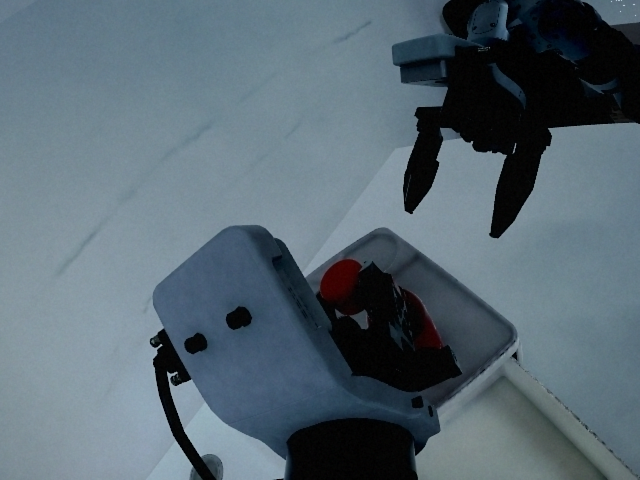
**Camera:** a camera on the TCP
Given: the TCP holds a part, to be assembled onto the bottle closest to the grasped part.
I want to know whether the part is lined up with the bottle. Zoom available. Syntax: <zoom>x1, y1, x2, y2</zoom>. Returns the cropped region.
<zoom>300, 220, 420, 340</zoom>
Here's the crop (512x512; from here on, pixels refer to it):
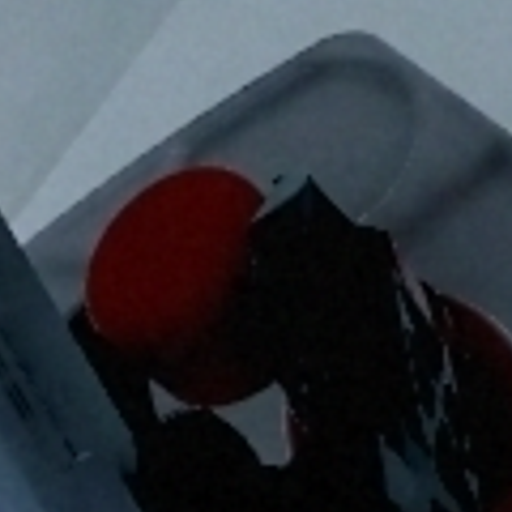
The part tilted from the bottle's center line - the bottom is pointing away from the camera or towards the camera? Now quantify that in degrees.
2 degrees away
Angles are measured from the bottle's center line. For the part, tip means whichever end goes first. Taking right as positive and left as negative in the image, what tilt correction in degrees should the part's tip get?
-7°
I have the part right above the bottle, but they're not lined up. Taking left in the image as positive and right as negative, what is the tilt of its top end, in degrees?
7°
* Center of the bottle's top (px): (324, 282)
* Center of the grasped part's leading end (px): (239, 318)
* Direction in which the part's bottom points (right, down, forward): [0.60, 0.61, 0.52]
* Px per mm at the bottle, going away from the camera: 4.4
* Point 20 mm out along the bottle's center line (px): (267, 194)
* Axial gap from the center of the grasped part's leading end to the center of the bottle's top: 4.1 mm
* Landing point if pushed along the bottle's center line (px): (251, 335)
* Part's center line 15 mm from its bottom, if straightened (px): (192, 255)
